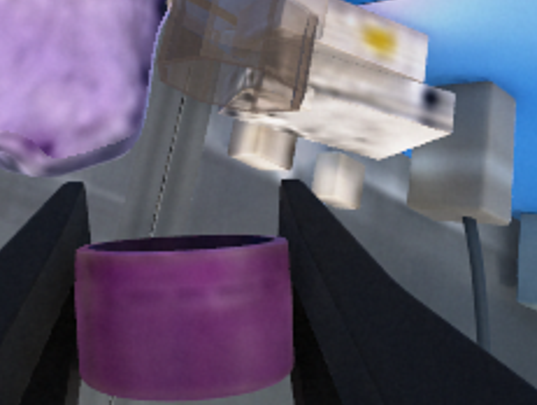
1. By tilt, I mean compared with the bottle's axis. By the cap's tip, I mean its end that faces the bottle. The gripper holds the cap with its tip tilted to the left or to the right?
The tip is tilted to the left.

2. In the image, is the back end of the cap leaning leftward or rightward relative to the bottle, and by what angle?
Rightward, 15°

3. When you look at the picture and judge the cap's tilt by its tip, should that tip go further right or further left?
The tip should go further right.

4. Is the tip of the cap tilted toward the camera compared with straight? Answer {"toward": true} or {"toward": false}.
{"toward": true}

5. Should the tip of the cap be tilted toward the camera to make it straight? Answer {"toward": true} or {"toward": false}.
{"toward": false}

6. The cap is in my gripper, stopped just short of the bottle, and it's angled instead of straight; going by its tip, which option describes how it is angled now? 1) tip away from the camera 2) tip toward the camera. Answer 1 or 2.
2

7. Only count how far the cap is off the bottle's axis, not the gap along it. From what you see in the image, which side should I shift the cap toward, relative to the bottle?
The right

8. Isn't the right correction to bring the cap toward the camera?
No

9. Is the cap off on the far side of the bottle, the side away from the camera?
No
